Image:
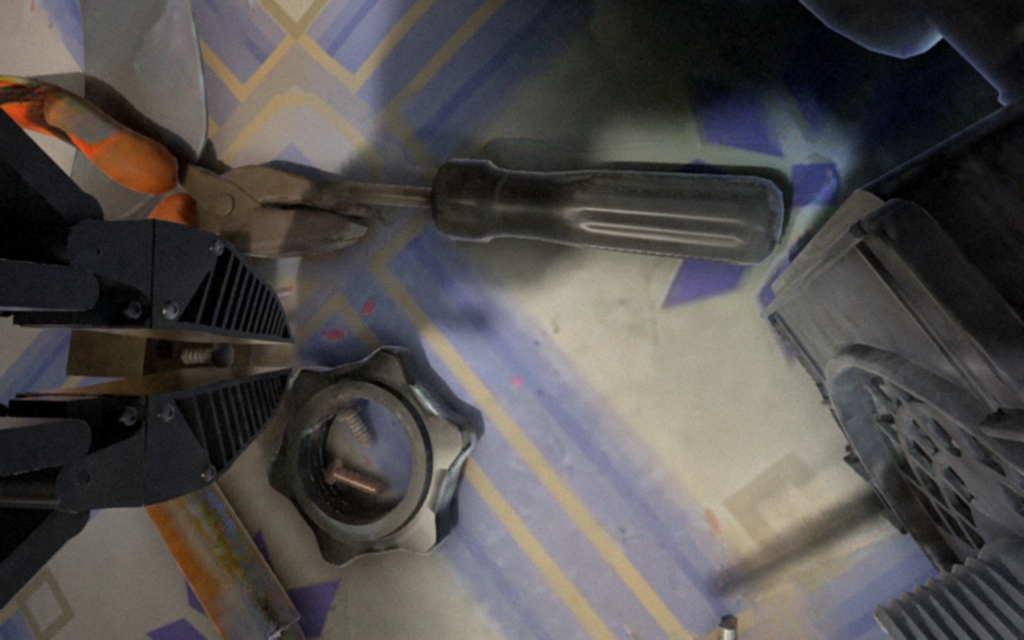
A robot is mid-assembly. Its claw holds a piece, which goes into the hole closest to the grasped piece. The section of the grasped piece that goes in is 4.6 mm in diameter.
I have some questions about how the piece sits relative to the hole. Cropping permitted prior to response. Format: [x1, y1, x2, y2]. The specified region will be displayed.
[150, 270, 270, 390]
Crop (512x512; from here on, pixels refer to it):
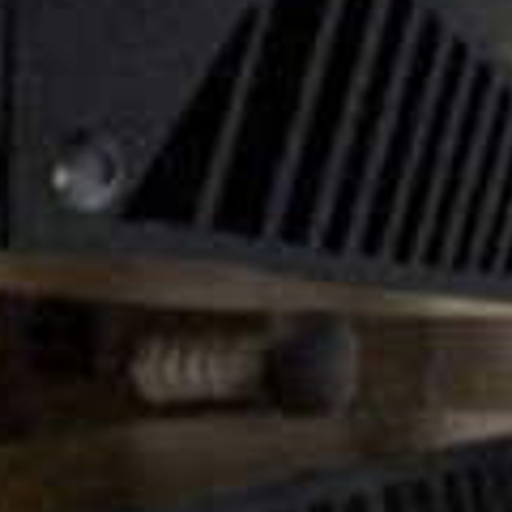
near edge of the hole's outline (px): (25, 338)
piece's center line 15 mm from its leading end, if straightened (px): (306, 373)
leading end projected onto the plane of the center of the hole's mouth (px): (121, 369)
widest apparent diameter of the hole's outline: 91 px
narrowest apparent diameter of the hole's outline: 76 px
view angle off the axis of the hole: 43°

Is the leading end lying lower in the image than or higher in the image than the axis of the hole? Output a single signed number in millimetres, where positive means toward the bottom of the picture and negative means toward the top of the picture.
2.0

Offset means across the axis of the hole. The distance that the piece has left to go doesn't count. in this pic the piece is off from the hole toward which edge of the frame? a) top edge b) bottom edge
b
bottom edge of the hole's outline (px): (62, 385)

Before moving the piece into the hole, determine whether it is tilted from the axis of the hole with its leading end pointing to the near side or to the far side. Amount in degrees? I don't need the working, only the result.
near side, 5°

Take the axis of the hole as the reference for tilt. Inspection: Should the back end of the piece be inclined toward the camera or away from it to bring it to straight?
The back end should be inclined 5° toward the camera.

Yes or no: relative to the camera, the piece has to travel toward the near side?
Yes
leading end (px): (133, 369)
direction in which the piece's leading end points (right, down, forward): [-0.98, 0.05, 0.19]

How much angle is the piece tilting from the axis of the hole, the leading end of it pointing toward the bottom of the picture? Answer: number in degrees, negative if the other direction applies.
3

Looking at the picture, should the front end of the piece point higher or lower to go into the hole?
higher
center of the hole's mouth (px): (65, 339)
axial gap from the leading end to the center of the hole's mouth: 1.0 mm
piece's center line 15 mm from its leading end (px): (321, 360)
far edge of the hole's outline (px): (103, 340)
